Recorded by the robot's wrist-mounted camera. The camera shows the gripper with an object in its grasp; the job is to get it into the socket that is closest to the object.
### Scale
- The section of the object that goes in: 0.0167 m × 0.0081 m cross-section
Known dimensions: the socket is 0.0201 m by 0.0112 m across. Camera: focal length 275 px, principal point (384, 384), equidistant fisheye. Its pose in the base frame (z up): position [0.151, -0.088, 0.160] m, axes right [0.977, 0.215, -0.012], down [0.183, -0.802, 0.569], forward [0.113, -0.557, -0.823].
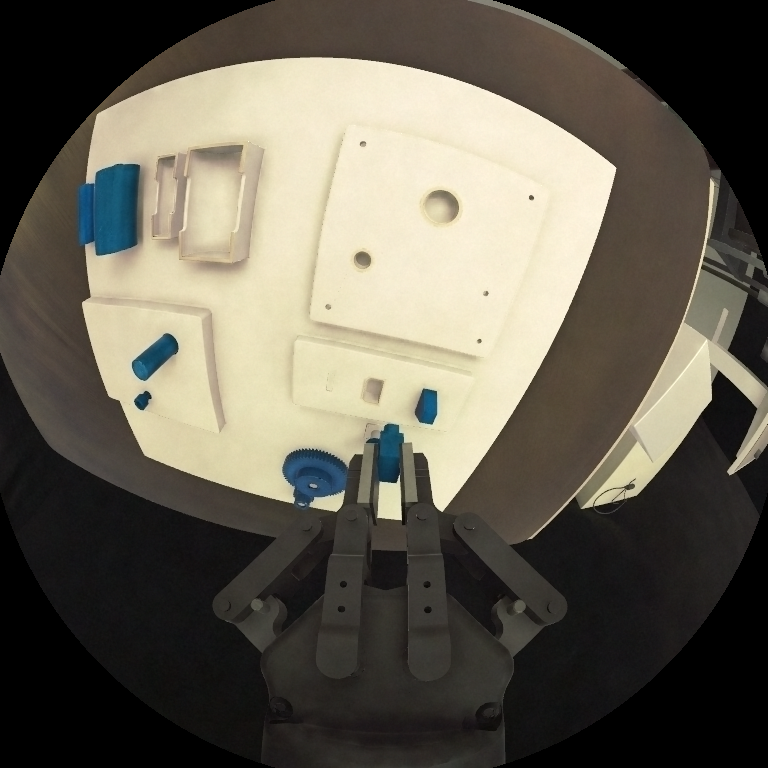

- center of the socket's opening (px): (372, 391)
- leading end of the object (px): (389, 434)
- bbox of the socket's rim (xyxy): [362, 378, 383, 404]
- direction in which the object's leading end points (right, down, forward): [0.03, -0.55, 0.84]
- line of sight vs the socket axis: 36°
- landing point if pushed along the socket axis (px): (389, 398)
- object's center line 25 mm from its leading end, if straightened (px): (389, 469)
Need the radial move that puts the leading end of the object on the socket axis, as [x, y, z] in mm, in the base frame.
[-11.8, 2.7, 0.0]
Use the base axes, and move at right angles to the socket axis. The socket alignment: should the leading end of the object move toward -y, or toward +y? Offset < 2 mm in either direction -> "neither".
+y
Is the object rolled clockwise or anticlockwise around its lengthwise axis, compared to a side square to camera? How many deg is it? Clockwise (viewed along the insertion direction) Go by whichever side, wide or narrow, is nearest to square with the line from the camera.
clockwise, 9°
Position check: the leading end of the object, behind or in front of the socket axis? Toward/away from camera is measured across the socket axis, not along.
behind
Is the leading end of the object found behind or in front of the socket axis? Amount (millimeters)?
behind, 4.8 mm
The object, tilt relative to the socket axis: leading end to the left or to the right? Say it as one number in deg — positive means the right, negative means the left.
1
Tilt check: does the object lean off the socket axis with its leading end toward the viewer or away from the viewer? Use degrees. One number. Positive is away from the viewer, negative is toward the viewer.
1
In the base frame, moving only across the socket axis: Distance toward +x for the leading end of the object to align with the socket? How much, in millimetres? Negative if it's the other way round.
-11.8
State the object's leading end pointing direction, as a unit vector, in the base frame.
[0.02, -0.02, -1.00]
